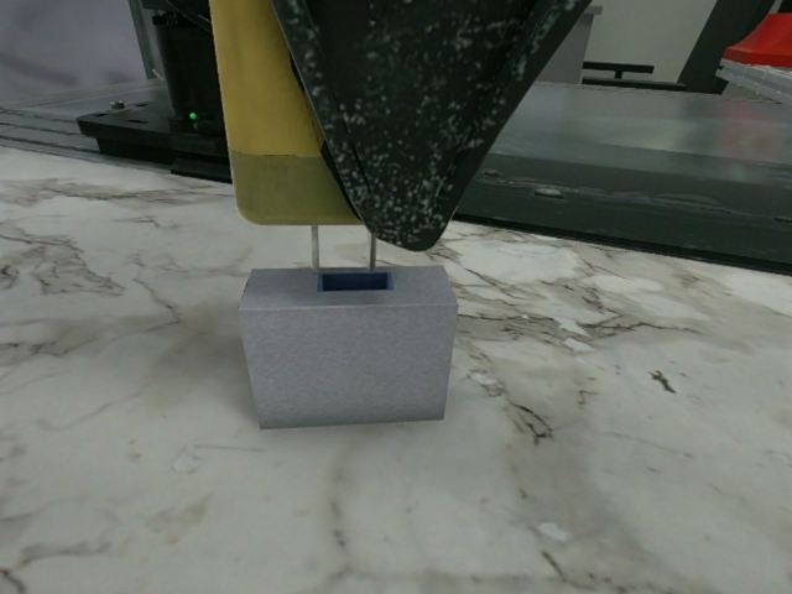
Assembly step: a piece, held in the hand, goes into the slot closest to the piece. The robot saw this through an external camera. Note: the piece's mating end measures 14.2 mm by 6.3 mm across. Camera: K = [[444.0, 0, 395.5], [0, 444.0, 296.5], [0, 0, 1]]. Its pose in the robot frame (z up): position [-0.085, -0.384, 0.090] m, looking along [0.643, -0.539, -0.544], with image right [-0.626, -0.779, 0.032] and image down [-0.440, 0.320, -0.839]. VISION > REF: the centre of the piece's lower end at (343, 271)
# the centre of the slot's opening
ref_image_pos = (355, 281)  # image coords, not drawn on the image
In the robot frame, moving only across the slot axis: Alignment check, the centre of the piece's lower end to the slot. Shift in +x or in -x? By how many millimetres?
3.4 mm -x

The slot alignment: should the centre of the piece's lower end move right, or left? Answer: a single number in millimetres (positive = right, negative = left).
+2.6

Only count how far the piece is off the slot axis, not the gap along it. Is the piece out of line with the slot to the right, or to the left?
left

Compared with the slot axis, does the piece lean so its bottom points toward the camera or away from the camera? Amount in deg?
1° toward

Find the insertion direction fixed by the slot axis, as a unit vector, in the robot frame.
[0.00, 0.00, -1.00]

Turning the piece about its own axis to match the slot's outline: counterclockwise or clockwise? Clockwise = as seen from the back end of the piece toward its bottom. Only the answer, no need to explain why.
clockwise

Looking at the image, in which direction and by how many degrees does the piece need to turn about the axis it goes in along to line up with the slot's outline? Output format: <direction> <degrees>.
clockwise 4

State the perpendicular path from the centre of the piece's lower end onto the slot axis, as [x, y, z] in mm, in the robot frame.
[-3.4, -0.9, 0.0]

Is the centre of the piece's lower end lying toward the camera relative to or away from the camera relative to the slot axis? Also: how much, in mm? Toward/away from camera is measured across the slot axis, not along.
2.3 mm away

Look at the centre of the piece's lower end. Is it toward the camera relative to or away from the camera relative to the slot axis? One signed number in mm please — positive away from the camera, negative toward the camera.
+2.3

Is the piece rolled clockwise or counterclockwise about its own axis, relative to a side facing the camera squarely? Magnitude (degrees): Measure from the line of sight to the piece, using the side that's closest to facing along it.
4° counterclockwise

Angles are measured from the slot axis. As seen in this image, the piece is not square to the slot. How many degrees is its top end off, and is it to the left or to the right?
2 degrees, to the right

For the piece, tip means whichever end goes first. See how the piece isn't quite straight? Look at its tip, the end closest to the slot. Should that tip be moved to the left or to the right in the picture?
Right

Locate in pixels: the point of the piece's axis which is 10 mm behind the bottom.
(343, 231)

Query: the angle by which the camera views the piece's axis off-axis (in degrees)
61

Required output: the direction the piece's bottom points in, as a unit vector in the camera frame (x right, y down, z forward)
[-0.07, 0.85, 0.53]

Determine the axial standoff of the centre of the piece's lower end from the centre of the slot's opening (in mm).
1.6

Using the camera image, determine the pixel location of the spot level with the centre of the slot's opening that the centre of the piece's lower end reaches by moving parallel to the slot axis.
(343, 276)
